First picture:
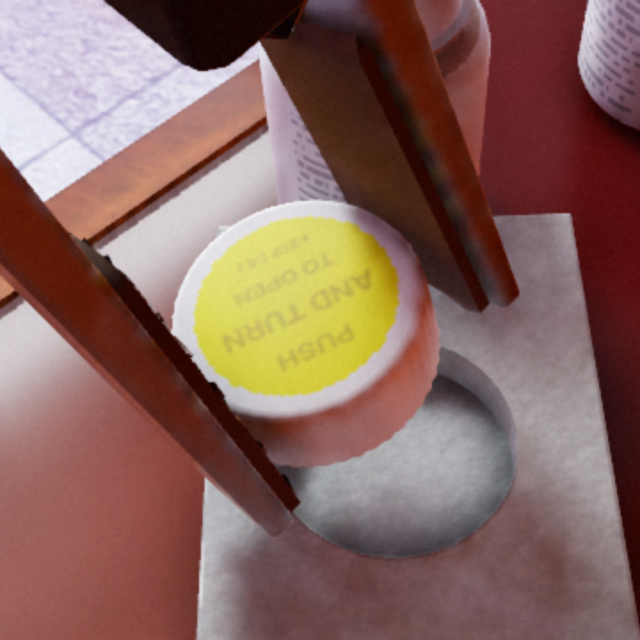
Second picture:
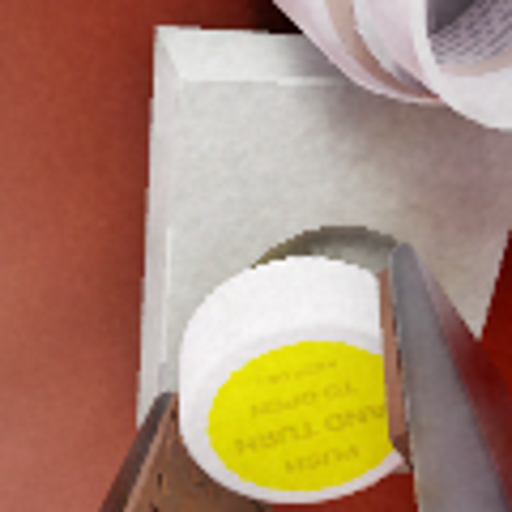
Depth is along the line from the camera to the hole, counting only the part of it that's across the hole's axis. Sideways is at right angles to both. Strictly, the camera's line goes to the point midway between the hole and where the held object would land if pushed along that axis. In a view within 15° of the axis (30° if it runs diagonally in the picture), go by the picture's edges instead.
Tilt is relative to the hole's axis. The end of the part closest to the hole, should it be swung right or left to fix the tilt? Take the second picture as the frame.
It should be swung left.
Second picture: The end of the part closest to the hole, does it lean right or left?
It leans right.
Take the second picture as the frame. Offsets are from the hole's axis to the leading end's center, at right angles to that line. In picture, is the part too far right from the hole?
No
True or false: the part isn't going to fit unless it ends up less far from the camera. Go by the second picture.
False
